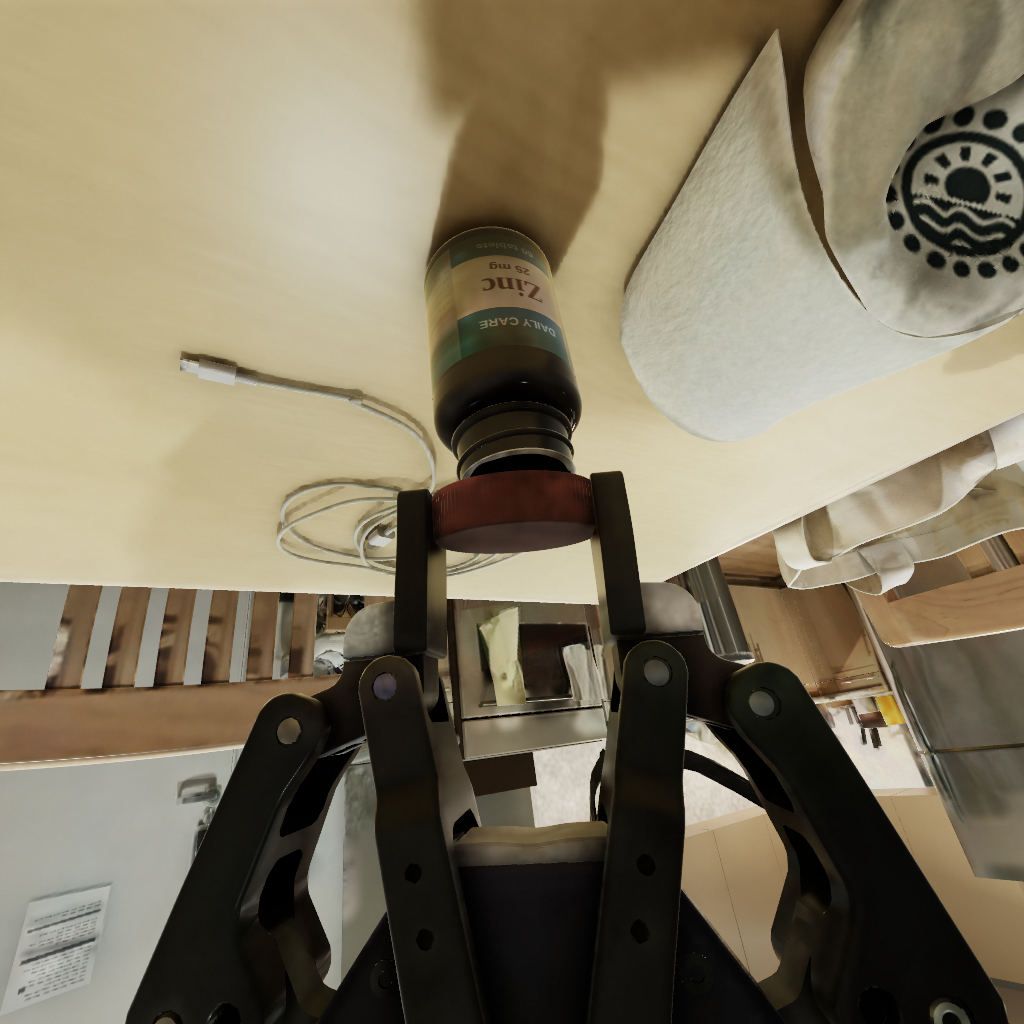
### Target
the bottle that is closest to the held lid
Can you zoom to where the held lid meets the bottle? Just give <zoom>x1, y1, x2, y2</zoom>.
<zoom>320, 240, 680, 600</zoom>
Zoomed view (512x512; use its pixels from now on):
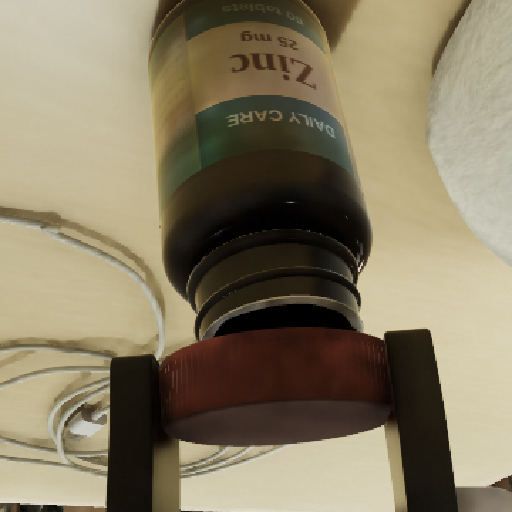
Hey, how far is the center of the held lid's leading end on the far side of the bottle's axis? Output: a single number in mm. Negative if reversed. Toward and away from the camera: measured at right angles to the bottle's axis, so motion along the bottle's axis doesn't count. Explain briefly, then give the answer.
Leading end at [276, 365], bottle at [282, 345]
Gap along the axis ≈ 15.4 mm
Pushed straight on, it lands at [265, 292]
Its miss has a component of 53.9 px toward the camera
Scale that way ≈ 2.63 px/mm
Offset = 53.9 / 2.63 = 20.5 mm
Final answer: -20.5
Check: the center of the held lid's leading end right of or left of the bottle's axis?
left
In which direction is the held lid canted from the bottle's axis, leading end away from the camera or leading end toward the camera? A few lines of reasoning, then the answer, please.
If it were straight, the held lid would be seen about 62° from end-on
It's seen about 74° from end-on
Its rear end leans 74 - 62 = 12° away from the camera, so its leading end points toward the camera
Final answer: toward
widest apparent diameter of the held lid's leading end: 236 px
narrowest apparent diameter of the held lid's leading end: 65 px
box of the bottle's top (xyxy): [200, 298, 364, 383]
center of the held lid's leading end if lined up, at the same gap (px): [292, 410]
